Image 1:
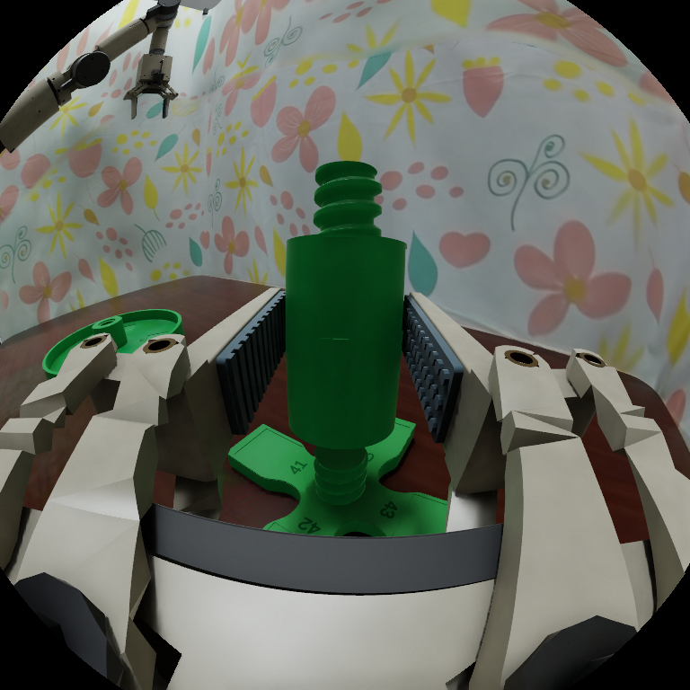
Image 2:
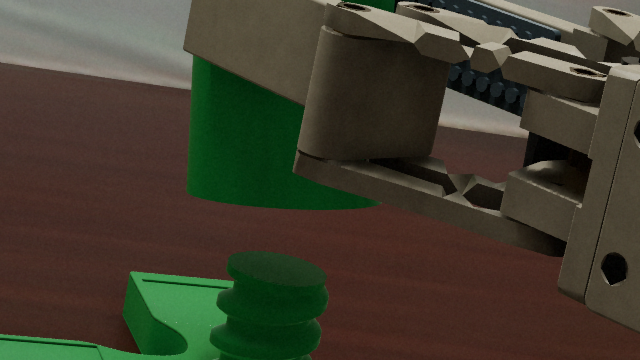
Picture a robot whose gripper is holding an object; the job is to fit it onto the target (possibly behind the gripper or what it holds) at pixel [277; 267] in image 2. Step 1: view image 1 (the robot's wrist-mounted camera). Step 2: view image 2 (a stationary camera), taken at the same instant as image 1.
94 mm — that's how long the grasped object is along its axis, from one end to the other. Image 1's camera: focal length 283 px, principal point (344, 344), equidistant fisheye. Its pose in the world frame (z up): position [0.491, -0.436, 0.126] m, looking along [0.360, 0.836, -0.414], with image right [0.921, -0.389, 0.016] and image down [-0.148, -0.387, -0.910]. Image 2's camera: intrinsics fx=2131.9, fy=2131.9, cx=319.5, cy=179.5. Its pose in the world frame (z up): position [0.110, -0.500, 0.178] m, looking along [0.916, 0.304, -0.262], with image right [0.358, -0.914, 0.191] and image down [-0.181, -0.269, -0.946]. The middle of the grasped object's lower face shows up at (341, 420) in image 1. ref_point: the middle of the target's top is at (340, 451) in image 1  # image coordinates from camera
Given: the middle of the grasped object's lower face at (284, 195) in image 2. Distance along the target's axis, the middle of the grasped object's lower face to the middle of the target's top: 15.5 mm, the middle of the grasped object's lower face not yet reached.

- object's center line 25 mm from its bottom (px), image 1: (343, 359)
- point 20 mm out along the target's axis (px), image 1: (340, 415)
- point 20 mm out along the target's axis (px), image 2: (294, 179)
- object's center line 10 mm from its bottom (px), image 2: (287, 149)
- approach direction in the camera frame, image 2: [-0.19, 0.95, 0.26]
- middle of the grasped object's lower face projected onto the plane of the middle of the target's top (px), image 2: (271, 263)
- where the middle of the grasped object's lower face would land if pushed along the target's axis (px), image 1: (341, 447)
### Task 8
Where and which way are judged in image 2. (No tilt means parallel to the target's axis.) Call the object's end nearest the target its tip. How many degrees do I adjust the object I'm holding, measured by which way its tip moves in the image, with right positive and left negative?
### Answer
-8°
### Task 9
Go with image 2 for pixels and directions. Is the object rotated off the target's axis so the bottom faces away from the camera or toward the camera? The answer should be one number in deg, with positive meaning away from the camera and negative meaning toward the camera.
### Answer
-8
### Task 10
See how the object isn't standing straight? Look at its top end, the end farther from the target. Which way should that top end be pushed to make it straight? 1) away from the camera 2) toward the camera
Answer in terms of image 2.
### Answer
2
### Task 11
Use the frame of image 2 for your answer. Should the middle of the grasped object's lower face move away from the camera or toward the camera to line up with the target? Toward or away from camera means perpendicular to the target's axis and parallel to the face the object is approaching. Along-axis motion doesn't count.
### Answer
toward
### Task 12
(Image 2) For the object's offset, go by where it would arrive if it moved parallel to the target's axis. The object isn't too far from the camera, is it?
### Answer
Yes, it is.
